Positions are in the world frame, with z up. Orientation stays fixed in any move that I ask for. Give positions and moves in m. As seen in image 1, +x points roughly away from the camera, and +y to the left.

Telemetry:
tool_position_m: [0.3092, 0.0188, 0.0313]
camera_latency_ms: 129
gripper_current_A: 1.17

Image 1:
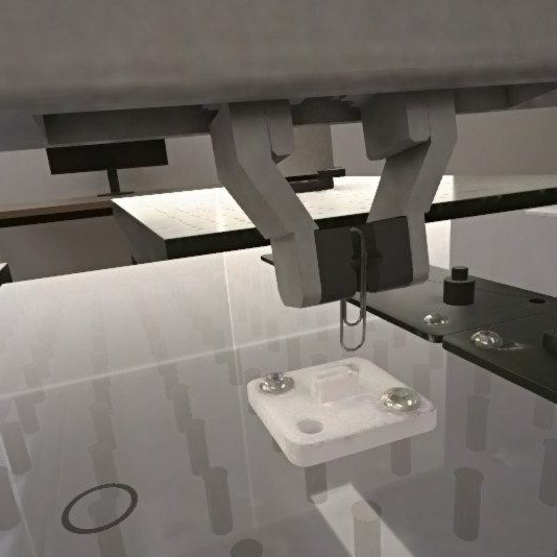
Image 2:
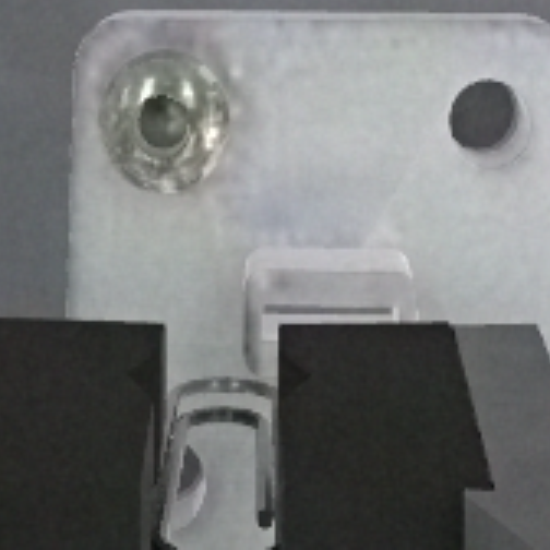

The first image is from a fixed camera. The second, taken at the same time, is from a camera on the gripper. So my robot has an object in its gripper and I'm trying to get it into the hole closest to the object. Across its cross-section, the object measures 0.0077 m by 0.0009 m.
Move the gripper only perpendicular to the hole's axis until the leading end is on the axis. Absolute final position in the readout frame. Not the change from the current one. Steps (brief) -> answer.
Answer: Now at [0.3092, 0.0188, 0.0313]
Move by [-0.0053, 0.0056, 0.0000]
x: 0.3092 - 0.0053 = 0.3039
y: 0.0188 + 0.0056 = 0.0244
z: 0.0313 + 0.0000 = 0.0313
Answer: [0.3039, 0.0244, 0.0313]
